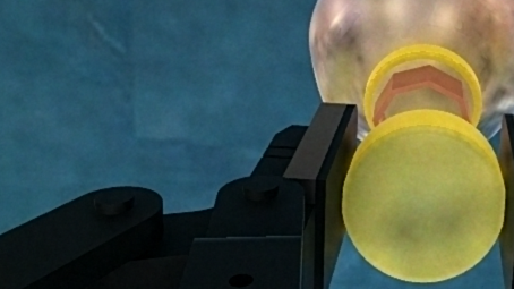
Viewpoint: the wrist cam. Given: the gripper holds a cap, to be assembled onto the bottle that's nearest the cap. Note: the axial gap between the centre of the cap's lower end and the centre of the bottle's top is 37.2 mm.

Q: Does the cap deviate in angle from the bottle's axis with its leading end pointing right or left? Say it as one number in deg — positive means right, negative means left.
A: 0
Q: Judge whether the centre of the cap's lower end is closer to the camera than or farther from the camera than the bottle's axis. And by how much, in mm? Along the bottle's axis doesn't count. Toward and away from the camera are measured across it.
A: 7 mm closer
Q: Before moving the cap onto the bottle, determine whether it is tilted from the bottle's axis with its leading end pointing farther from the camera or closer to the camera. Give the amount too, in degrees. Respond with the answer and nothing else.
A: 13° farther
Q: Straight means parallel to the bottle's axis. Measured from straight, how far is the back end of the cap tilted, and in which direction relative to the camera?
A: 13°, toward the camera
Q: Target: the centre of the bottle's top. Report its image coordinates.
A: (422, 126)
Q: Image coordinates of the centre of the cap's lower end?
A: (424, 181)
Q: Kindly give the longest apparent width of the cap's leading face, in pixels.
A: 151
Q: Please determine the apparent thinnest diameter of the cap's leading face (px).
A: 146
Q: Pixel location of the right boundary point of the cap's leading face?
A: (500, 182)
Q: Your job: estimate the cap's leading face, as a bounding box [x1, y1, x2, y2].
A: [349, 107, 500, 254]
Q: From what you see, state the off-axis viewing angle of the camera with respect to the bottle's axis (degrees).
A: 27
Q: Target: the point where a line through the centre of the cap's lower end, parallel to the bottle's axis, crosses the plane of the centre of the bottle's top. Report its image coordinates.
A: (425, 99)
